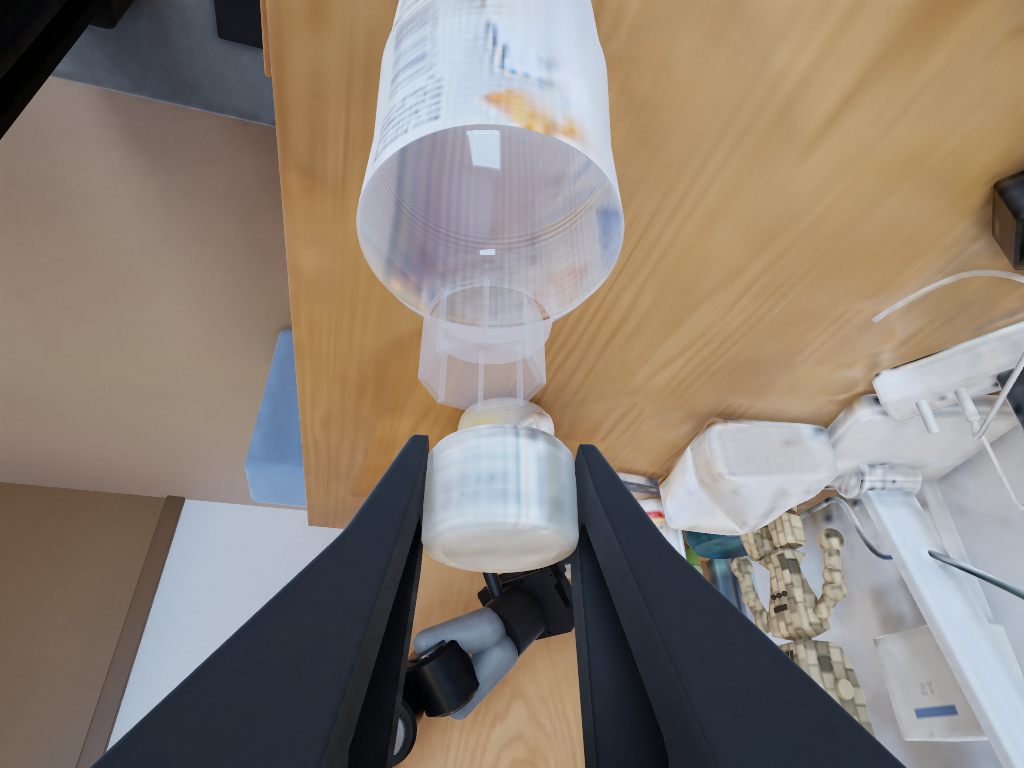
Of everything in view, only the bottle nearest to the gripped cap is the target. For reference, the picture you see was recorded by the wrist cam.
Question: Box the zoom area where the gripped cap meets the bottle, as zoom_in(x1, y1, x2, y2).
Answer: zoom_in(330, 300, 620, 590)
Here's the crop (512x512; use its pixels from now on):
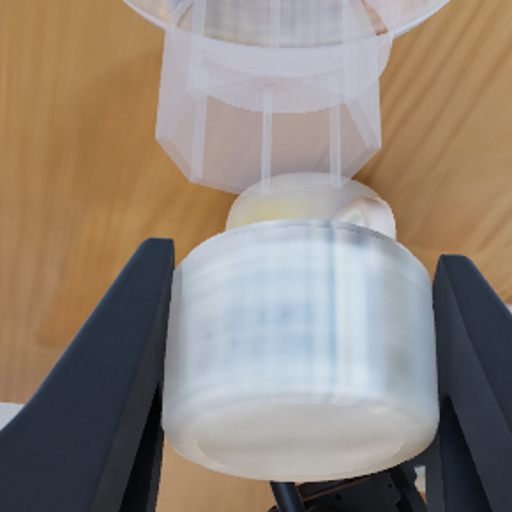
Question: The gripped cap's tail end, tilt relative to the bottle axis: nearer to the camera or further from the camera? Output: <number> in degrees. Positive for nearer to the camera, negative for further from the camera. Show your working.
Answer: If it were straight, the gripped cap would be seen about 63° from end-on
It's seen about 62° from end-on
Its tail end leans 63 - 62 = 1° nearer to the camera, so its leading end points further from the camera
Answer: 1
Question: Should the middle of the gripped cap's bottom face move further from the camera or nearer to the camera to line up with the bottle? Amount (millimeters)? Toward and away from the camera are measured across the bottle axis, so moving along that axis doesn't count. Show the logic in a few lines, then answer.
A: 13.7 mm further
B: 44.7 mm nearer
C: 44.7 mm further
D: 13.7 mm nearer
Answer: Leading end at [300, 275], bottle at [268, 143]
Gap along the axis ≈ 8.8 mm
Pushed straight on, it lands at [300, 208]
Its miss has a component of 64.9 px further from the camera
Scale that way ≈ 4.74 px/mm
Offset = 64.9 / 4.74 = 13.7 mm
Answer: D
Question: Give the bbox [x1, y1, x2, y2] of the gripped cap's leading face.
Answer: [179, 214, 419, 327]
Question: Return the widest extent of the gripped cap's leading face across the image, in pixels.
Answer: 240 px
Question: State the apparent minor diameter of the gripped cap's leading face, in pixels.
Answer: 113 px
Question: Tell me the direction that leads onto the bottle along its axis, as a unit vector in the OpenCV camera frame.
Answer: [0.00, -0.83, 0.56]
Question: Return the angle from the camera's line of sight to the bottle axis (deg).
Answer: 56°
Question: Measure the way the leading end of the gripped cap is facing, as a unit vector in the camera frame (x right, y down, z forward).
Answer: [-0.02, -0.82, 0.57]
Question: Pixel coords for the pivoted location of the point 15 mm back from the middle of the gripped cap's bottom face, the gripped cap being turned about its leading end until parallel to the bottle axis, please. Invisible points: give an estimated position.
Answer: [299, 403]
